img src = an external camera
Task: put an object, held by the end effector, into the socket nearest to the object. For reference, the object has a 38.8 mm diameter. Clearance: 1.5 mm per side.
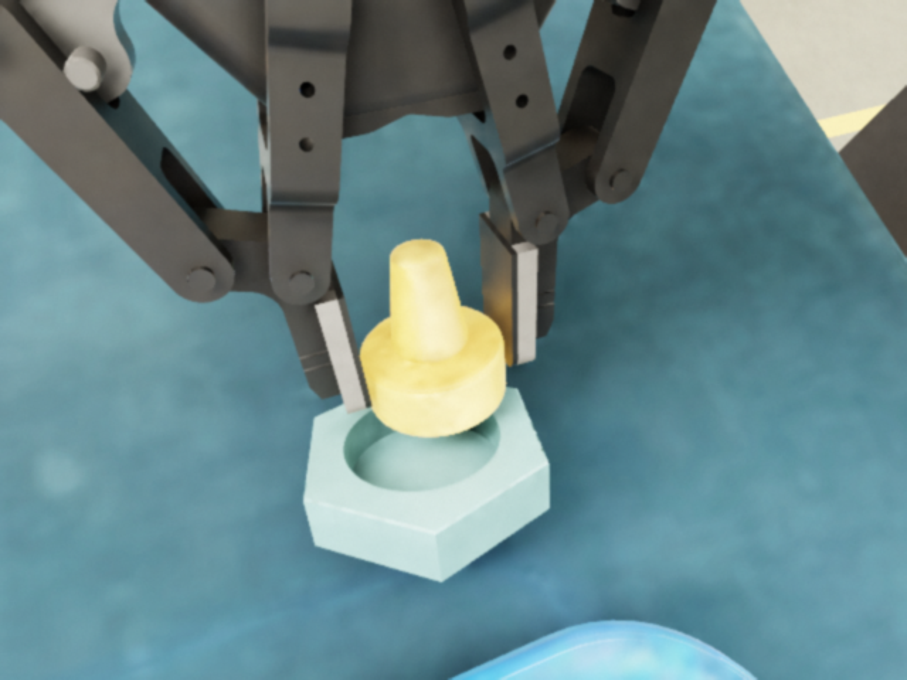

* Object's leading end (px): x=437, y=389
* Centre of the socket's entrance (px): x=421, y=437
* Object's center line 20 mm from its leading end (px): x=429, y=333
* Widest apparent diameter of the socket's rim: 158 px
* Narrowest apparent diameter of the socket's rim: 96 px
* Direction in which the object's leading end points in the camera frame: [0.10, 0.79, 0.60]
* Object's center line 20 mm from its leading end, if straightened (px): x=430, y=327
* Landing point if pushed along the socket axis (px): x=439, y=405

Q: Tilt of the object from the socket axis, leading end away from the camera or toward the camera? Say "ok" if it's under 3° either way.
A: Away

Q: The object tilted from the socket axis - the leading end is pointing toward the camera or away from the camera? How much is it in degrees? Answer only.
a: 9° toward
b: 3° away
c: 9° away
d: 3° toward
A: c

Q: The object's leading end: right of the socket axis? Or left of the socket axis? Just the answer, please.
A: Right

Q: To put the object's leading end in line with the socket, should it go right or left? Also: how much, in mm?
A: 5.9 mm left

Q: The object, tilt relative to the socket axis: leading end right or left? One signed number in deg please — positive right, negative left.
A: 2

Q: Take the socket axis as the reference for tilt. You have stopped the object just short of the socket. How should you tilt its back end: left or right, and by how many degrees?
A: Right, 2°

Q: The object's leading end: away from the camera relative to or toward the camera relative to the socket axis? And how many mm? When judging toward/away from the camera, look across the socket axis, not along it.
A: 14.0 mm away
